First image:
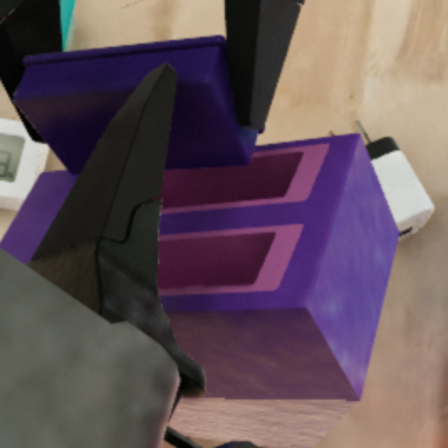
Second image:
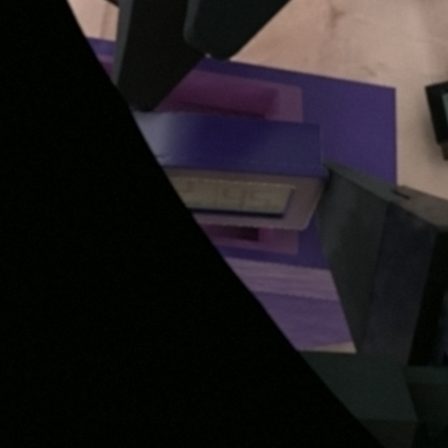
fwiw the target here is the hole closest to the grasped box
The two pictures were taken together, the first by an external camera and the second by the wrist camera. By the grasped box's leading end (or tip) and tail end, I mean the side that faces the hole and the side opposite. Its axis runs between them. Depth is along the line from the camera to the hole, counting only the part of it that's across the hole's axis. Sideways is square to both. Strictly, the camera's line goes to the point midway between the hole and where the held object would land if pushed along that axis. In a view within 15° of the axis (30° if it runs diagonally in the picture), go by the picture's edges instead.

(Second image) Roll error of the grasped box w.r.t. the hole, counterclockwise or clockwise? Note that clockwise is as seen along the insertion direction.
Counterclockwise

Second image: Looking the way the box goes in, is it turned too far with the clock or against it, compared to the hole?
Against it

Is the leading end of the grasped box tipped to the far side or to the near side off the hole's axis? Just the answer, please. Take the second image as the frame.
Near side

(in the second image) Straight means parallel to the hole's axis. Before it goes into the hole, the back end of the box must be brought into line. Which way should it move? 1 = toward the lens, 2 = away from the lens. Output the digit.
1

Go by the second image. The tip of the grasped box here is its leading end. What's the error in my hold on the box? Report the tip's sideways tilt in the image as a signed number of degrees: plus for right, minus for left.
7.6°

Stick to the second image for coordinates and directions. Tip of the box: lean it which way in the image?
Left

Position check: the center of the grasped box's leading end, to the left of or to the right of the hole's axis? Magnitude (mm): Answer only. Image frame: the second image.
Right, 6.8 mm
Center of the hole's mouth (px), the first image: (201, 183)
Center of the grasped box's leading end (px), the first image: (166, 153)
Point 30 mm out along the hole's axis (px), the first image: (150, 100)
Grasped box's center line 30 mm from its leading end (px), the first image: (116, 72)
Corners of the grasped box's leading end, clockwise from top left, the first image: (85, 140), (266, 127), (256, 169), (70, 179)
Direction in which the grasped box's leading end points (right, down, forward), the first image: [0.26, 0.50, 0.83]
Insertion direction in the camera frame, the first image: [0.34, 0.59, 0.73]
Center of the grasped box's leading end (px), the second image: (197, 196)
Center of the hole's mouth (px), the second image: (169, 198)
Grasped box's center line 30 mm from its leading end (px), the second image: (203, 144)
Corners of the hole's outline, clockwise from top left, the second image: (66, 153), (276, 183), (272, 244), (53, 215)
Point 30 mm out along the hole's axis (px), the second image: (182, 163)
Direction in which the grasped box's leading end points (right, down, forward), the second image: [-0.10, 0.55, 0.83]
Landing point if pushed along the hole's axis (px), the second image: (192, 207)
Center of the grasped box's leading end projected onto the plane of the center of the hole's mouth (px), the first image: (183, 181)

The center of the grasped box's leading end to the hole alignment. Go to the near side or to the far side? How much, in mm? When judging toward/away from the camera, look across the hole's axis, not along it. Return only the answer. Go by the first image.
Near side, 5.5 mm

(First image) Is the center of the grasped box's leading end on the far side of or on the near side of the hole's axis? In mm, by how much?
Far side, 5.5 mm
